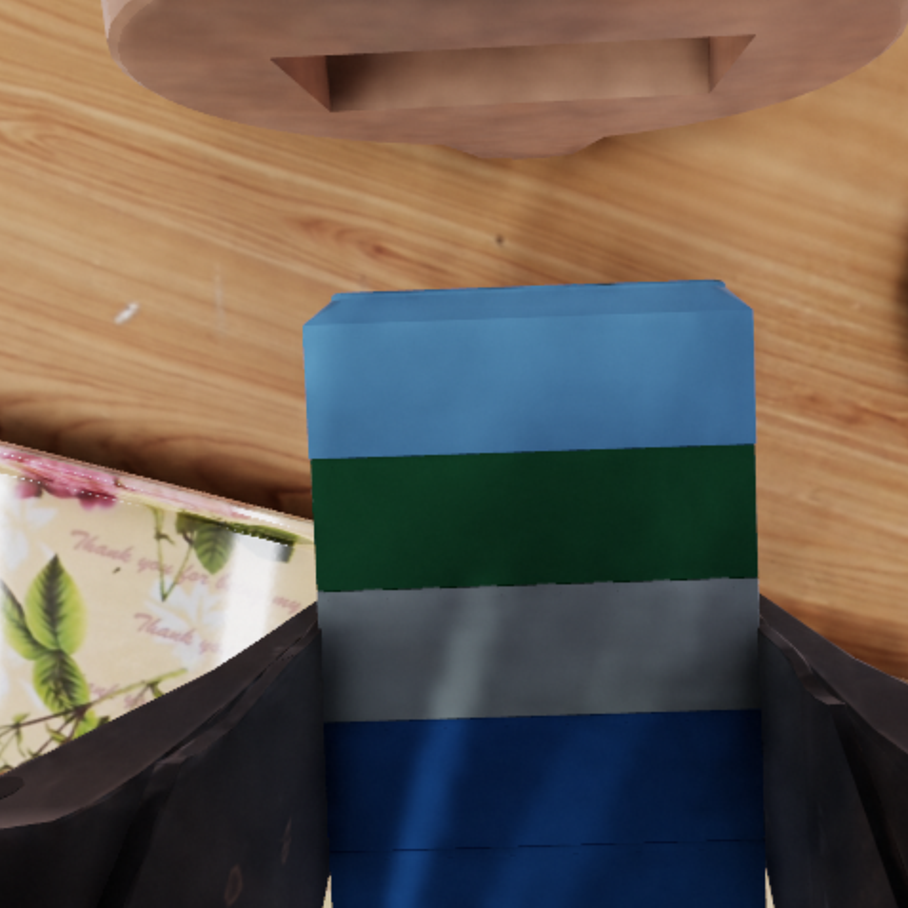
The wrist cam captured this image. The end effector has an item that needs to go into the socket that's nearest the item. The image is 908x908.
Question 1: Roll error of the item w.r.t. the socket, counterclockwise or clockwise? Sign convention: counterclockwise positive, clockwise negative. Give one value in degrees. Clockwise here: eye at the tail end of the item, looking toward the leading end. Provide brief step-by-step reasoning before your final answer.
Across its leading end, its midline runs from (345, 304) to (717, 291)
Matched to the socket, that would run from (344, 304) to (716, 291)
So it's rolled about 1° counterclockwise
Answer: 1
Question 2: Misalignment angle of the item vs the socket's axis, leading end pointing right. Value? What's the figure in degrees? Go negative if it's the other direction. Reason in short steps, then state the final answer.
Leading end at (530, 298)
50 mm back along its center line: (542, 606)
If it were straight, that would be at (547, 595)
The difference has a component of 6.2 px left
At about 5.99 px/mm, that's 6.2 / 5.99 = 1.0 mm
Its tail end leans asin(1.0 / 50) = 1° that way, so its leading end points right
Answer: 1
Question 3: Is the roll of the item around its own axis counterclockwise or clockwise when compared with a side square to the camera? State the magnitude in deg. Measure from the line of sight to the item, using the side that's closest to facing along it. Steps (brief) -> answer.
Across its leading end, its midline runs from (345, 304) to (717, 291)
Square to the camera, that would run from (343, 303) to (715, 292)
So it's rolled about 2° counterclockwise
Answer: counterclockwise, 2°
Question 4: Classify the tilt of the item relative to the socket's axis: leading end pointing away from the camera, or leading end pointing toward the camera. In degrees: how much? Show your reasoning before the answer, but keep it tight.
If it were straight, the item would be seen about 90° from end-on
It's seen about 82° from end-on
Its tail end leans 90 - 82 = 8° toward the camera, so its leading end points away from the camera
Answer: away, 8°
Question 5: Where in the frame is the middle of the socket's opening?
(517, 78)
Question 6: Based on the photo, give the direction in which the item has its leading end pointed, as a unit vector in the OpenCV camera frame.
[-0.03, -1.00, -0.04]
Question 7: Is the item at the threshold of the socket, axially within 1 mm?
no
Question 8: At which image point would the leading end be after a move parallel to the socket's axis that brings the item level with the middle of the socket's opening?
(518, 78)
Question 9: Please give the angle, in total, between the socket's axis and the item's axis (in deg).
8°
